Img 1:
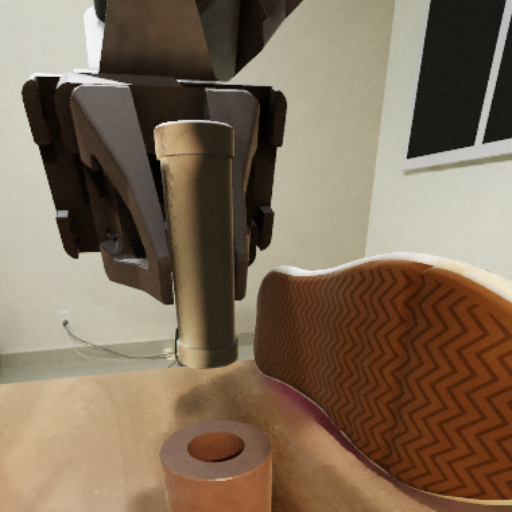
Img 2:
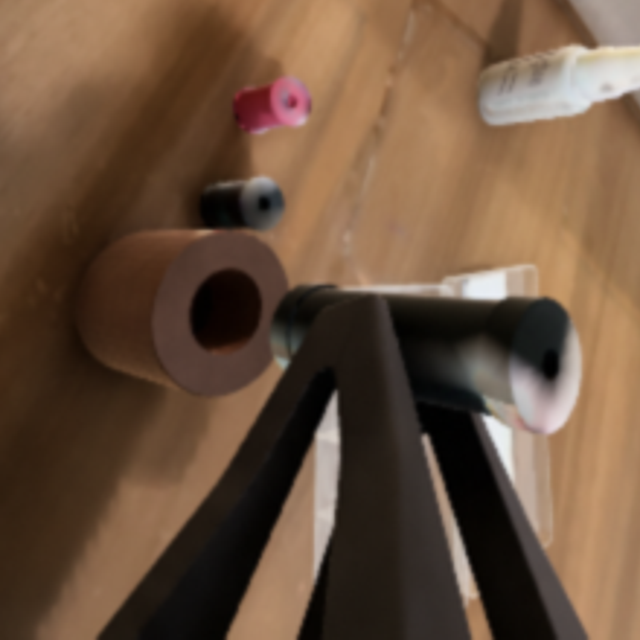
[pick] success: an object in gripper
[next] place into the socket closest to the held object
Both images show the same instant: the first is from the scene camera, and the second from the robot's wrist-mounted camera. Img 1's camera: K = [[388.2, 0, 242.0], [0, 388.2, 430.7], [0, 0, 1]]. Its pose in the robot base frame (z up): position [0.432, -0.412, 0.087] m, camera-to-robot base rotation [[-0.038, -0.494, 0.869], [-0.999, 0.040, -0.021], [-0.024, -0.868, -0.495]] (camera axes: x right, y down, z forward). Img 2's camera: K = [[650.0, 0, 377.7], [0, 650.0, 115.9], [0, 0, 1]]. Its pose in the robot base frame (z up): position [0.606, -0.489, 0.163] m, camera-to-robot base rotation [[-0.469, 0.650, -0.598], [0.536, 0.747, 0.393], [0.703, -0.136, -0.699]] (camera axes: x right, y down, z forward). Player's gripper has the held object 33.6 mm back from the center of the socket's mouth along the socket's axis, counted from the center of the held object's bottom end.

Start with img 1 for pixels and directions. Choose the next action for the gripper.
Move the object 2 mm closer to the camera. Then slide it straight in.
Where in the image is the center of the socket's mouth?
(216, 446)
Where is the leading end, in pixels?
(208, 359)
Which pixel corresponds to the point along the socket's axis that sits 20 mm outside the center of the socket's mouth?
(212, 397)
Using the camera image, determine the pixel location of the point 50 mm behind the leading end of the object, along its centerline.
(197, 183)
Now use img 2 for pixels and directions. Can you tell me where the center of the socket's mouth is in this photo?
(227, 310)
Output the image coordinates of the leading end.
(305, 329)
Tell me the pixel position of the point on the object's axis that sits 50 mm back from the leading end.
(487, 355)
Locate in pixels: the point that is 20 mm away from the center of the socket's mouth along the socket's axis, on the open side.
(272, 317)
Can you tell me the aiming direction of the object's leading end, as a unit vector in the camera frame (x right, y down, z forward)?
[-0.70, 0.14, 0.70]
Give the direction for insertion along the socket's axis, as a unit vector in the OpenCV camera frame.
[-0.70, 0.14, 0.70]
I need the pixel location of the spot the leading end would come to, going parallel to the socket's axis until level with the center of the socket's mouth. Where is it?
(225, 317)
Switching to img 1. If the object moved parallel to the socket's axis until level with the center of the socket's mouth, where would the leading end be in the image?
(214, 444)
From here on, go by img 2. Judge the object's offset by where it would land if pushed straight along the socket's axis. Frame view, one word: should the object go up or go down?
up
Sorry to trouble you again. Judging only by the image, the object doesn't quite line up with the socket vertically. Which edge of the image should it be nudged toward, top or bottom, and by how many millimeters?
Top, 2 mm
